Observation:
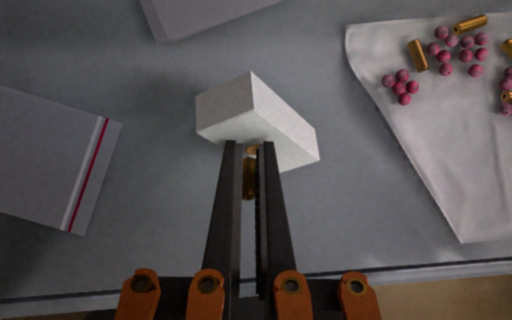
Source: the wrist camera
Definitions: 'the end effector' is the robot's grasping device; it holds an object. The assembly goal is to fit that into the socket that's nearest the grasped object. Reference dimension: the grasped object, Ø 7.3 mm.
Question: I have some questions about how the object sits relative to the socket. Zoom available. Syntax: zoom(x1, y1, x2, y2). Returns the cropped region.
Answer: zoom(190, 140, 290, 240)
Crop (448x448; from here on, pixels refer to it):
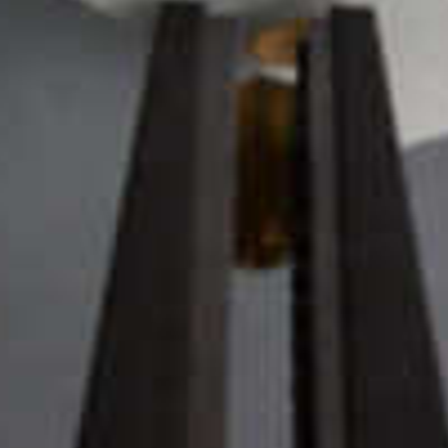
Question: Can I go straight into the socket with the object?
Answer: No. Swing the object's tail end 8 degrees right and 2 degrees away from the camera, pivoting on its leading end. Shift the object 4.7 mm right and 2.8 mm toward the camera. Then guide it straight in.
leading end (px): (266,88)
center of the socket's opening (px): (307,43)
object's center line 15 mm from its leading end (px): (258,220)
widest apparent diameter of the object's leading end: 69 px
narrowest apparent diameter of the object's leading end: 31 px
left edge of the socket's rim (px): (253,47)
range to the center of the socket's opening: 18.6 cm
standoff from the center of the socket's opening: 3.5 mm
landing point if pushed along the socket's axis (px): (264,58)
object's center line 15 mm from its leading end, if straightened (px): (277,222)
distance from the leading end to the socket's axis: 5.5 mm
